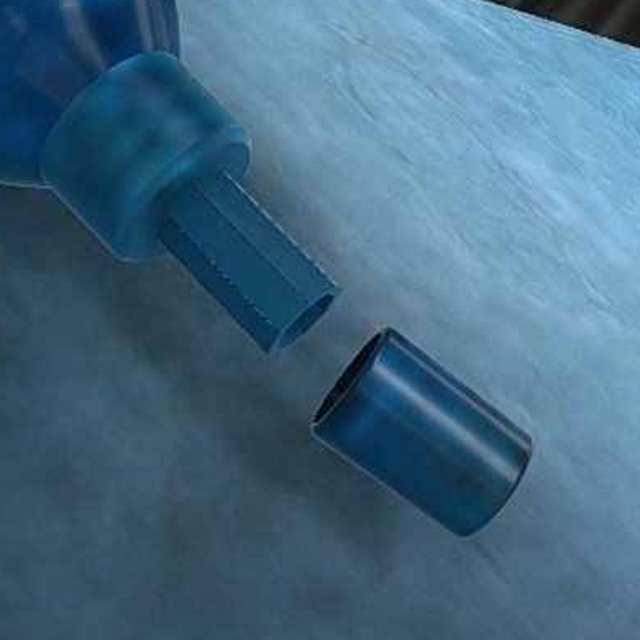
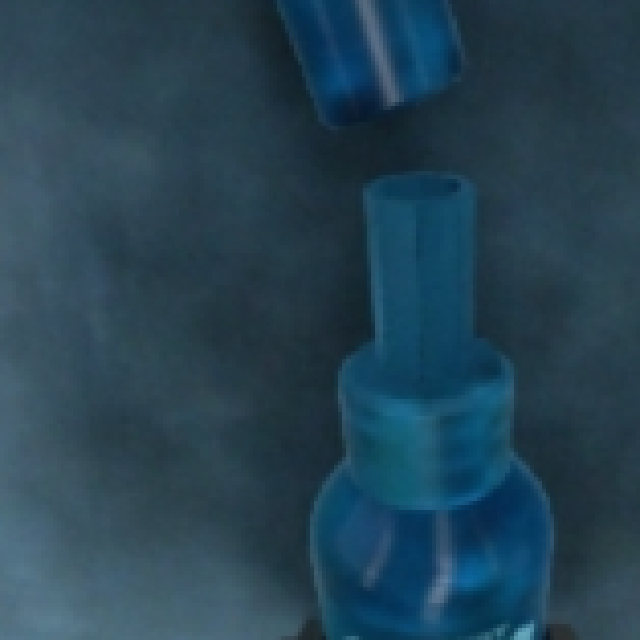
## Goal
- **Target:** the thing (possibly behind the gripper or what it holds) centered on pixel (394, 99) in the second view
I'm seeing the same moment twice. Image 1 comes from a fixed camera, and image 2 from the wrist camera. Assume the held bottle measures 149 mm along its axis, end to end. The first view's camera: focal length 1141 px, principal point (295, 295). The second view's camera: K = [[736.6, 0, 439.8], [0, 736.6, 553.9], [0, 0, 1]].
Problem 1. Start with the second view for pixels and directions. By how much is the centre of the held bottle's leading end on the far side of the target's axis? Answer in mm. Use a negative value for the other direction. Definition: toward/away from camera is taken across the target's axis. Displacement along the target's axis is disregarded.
-3.0

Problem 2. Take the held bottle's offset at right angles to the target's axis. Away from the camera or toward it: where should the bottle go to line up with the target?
Away from it

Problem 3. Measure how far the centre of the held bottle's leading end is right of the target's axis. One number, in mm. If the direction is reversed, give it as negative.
-0.5
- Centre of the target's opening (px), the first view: (347, 377)
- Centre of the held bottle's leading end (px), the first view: (305, 321)
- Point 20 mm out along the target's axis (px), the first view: (227, 288)
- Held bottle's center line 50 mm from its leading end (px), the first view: (66, 75)
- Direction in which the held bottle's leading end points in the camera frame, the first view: [0.68, 0.70, -0.23]
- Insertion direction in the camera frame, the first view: [0.80, 0.60, 0.03]
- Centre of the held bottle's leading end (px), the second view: (418, 186)
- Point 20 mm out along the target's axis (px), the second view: (447, 262)
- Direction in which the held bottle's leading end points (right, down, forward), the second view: [-0.02, -0.75, -0.66]
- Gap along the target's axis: 9.1 mm
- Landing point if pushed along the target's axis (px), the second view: (392, 105)
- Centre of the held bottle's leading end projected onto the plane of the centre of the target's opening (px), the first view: (360, 362)
